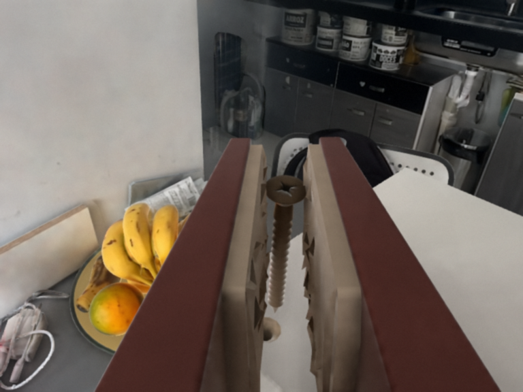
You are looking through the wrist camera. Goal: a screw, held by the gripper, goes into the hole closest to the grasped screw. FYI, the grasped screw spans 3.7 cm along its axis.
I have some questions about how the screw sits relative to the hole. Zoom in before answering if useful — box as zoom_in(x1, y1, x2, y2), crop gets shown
zoom_in(150, 180, 360, 390)
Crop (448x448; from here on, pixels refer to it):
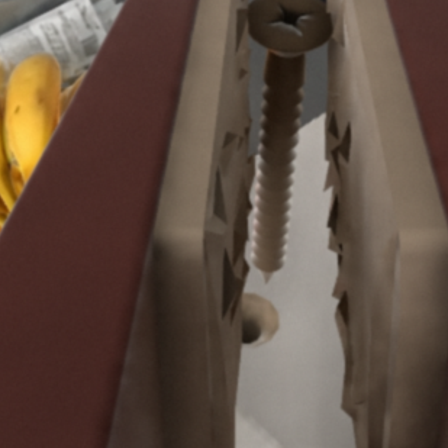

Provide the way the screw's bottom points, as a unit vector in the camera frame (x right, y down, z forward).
[-0.03, 0.76, 0.65]

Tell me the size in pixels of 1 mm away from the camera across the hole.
7.1

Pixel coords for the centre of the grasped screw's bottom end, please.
(266, 284)

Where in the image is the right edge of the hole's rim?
(274, 322)

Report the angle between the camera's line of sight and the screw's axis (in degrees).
34°

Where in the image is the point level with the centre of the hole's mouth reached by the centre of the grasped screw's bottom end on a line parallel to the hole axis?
(260, 345)

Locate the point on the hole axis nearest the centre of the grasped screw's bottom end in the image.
(251, 258)

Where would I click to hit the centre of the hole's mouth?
(246, 319)

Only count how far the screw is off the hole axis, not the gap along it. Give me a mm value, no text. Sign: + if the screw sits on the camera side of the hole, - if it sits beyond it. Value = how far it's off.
3

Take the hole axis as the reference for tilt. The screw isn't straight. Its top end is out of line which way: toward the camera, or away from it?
toward

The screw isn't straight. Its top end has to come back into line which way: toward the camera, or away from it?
away

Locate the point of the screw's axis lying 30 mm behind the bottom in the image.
(284, 78)

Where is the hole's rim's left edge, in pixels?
(218, 316)
